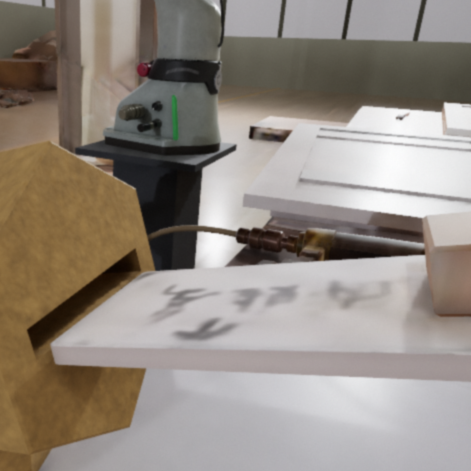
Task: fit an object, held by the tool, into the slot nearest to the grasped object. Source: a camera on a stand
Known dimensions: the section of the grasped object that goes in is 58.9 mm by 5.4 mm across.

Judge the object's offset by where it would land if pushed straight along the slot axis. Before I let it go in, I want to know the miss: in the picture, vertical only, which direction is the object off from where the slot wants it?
Down
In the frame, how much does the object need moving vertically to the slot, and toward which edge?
4.9 mm, toward the top edge
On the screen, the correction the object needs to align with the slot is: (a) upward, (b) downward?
(a) upward
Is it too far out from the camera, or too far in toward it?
Too far out from the camera, 1.3 mm.
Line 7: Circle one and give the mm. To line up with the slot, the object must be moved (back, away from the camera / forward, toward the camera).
Forward, toward the camera, 1.3 mm
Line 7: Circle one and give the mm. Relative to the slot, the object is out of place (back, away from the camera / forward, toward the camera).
Back, away from the camera, 1.3 mm
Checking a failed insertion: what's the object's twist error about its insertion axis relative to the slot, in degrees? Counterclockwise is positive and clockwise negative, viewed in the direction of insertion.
-3°
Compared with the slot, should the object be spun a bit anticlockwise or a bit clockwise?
anticlockwise
